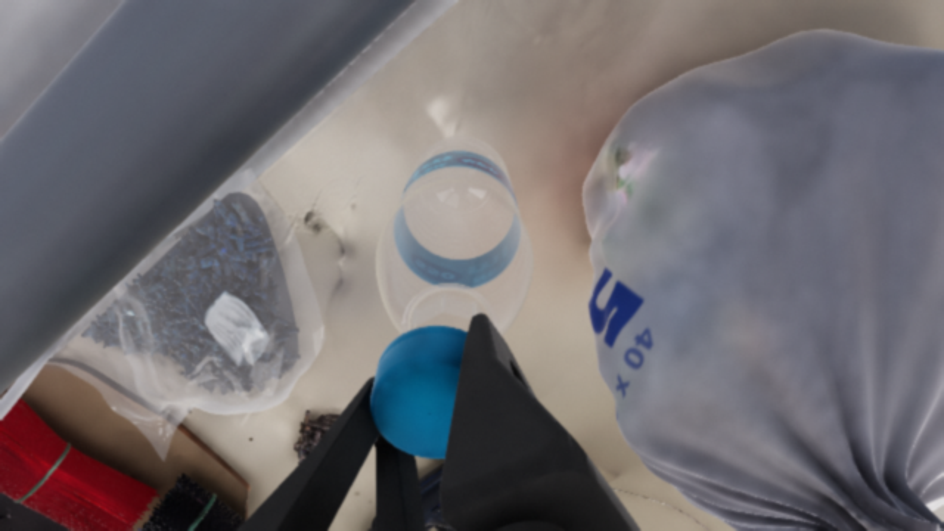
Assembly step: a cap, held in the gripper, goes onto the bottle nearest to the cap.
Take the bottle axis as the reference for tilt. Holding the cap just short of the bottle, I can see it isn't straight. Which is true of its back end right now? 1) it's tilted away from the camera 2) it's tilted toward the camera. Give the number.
1

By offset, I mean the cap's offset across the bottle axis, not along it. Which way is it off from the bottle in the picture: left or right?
Left

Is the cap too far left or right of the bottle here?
left

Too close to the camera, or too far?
Too close.
